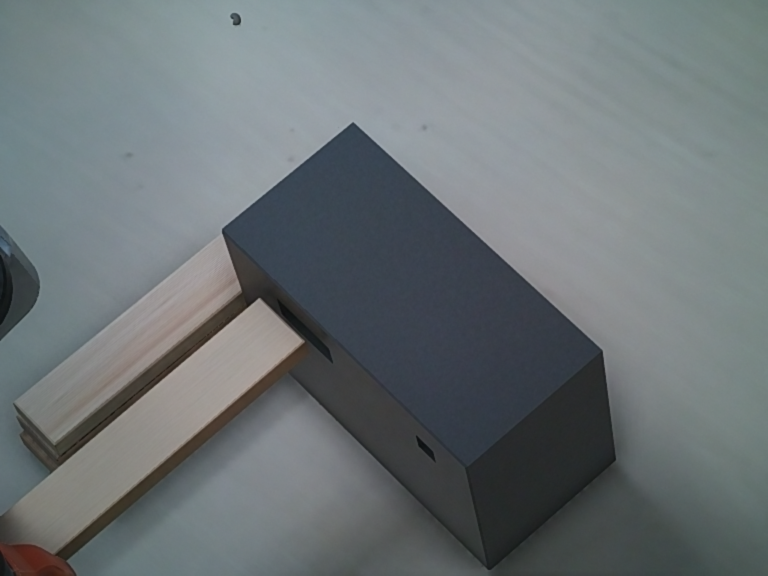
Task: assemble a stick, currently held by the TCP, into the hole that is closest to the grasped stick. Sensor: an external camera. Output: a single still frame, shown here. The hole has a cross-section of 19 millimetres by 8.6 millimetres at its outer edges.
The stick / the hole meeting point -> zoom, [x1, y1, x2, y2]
[70, 210, 360, 500]
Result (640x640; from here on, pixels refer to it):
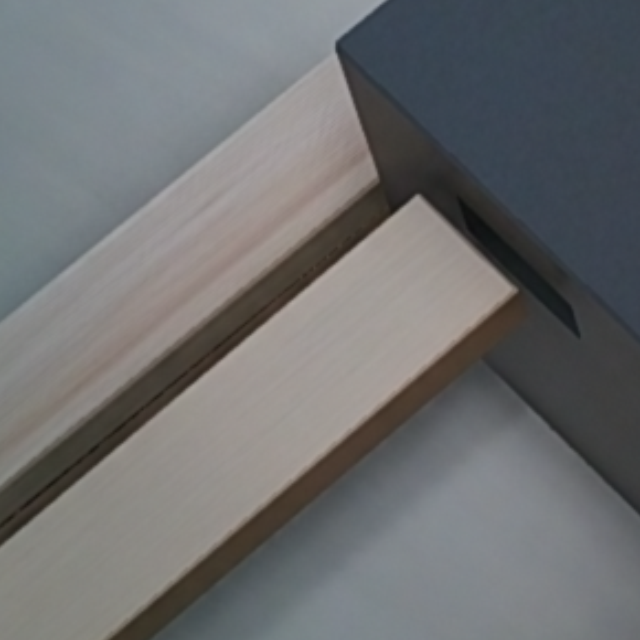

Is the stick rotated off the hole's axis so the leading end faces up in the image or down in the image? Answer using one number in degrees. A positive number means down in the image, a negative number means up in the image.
0

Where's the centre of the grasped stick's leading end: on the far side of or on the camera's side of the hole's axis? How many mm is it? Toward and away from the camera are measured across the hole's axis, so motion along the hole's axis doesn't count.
0 mm

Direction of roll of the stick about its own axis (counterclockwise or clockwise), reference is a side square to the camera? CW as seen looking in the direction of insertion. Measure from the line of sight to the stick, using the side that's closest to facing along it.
Counterclockwise

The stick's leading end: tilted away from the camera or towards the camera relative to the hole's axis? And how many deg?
Towards, 1°
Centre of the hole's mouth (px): (519, 268)
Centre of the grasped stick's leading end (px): (475, 253)
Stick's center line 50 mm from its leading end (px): (116, 557)
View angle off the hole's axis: 78°
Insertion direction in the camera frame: [0.75, -0.62, 0.24]
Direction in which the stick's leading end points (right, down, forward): [0.74, -0.63, 0.22]
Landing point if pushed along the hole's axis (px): (493, 238)
